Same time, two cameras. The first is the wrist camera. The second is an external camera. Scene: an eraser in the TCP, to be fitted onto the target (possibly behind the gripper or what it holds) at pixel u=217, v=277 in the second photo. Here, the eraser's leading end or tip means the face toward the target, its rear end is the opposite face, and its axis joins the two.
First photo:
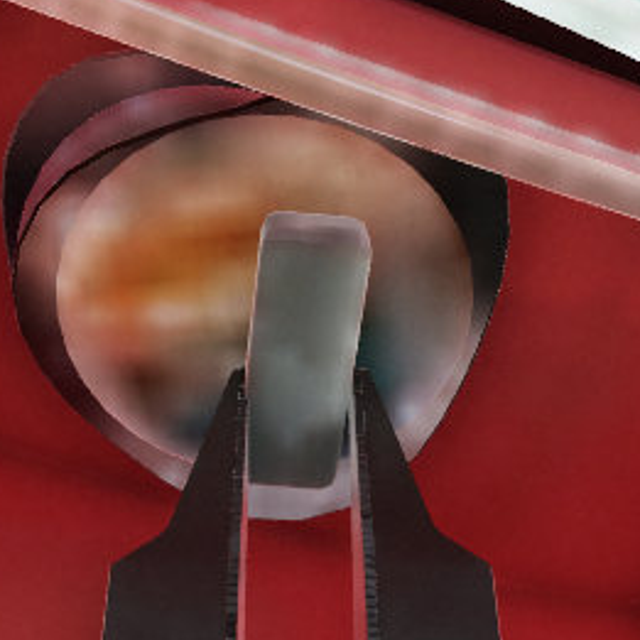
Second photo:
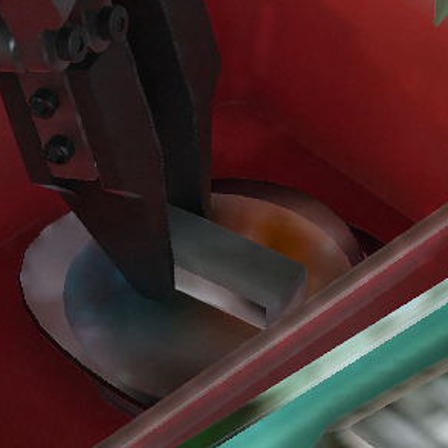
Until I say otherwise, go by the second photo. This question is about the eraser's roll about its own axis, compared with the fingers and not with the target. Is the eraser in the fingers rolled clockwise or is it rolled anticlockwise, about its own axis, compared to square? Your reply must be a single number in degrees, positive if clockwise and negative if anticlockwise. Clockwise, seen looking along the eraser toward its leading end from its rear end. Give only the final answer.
6
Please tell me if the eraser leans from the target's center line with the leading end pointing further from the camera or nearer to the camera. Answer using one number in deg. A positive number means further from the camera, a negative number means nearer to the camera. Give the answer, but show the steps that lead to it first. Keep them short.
Leading end at (206, 279)
10 mm back along its center line: (209, 240)
If it were straight, that would be at (208, 240)
The difference has a component of 0.5 px nearer to the camera
At about 3.83 px/mm, that's 0.5 / 3.83 = 0.1 mm
Its rear end leans asin(0.1 / 10) = 1° that way, so its leading end points further from the camera
Answer: 1
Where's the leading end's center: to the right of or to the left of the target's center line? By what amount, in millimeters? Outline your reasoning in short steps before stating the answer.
Leading end at (206, 279), target at (217, 277)
Gap along the axis ≈ 5.1 mm
Pushed straight on, it lands at (206, 299)
Its miss has a component of 10.1 px to the left
Scale that way ≈ 5.43 px/mm
Offset = 10.1 / 5.43 = 1.9 mm
Answer: Left, 1.9 mm
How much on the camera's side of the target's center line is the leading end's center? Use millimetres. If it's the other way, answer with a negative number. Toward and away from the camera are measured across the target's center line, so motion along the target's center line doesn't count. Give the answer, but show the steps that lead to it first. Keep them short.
The second photo: leading end at (206, 279), target at (217, 277)
The first photo: leading end at (299, 338), target at (251, 321)
Let g be the gap along the axis, d the offset away from the second photo's camera, and s the offset to the right in the second photo
s ≈ -1.9 mm
In the second photo it looks -0.4 mm out along the axis: 0.71 g + 0.7 d = -0.4
In the first photo it looks 6.0 mm across the axis (right is positive): -0.9 d - 0.44 s = 6.0
Solving: g = 5.1 mm, d = -5.7 mm
Answer: 5.7
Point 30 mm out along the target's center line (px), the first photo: (246, 461)
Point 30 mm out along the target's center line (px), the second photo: (222, 158)
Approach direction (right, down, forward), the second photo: [-0.01, 0.73, 0.68]
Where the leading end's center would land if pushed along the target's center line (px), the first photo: (298, 318)
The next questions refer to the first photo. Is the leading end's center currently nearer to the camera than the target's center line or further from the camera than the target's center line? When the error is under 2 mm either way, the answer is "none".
none
